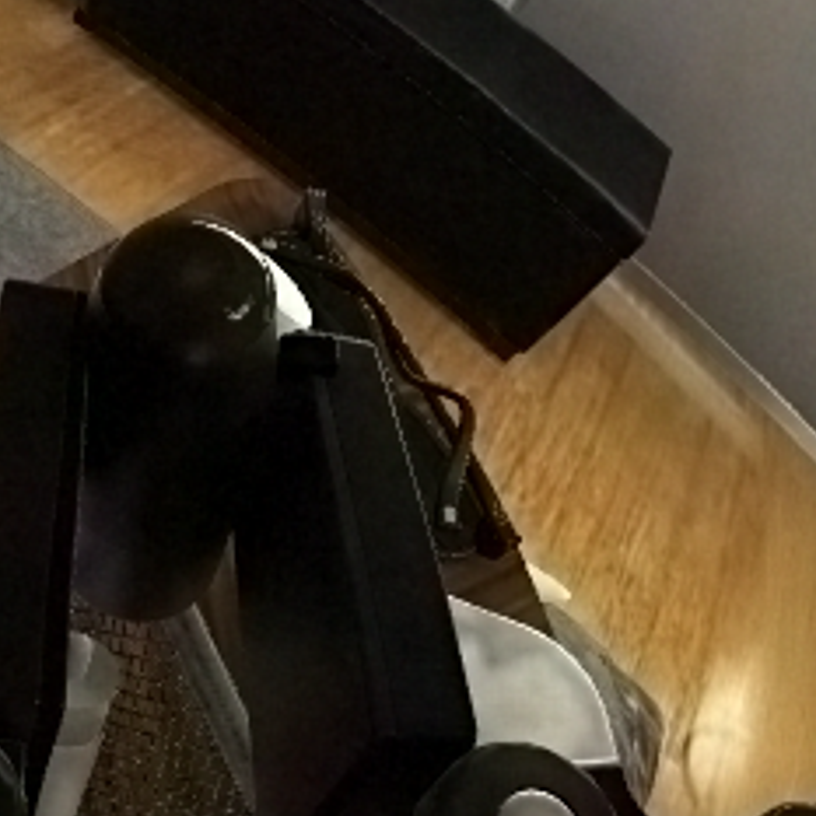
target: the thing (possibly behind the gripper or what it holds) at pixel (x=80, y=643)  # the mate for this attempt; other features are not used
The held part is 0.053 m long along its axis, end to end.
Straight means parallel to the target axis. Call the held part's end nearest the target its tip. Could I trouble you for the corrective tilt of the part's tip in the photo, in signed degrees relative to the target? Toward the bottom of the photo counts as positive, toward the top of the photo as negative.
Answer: +5°
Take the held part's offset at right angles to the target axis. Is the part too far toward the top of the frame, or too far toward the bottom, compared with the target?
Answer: Too far toward the top
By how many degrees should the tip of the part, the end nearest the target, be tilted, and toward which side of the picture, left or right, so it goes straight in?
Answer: 12° to the left
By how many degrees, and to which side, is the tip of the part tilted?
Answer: 12° to the right
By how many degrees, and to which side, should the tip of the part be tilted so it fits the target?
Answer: 12° to the left
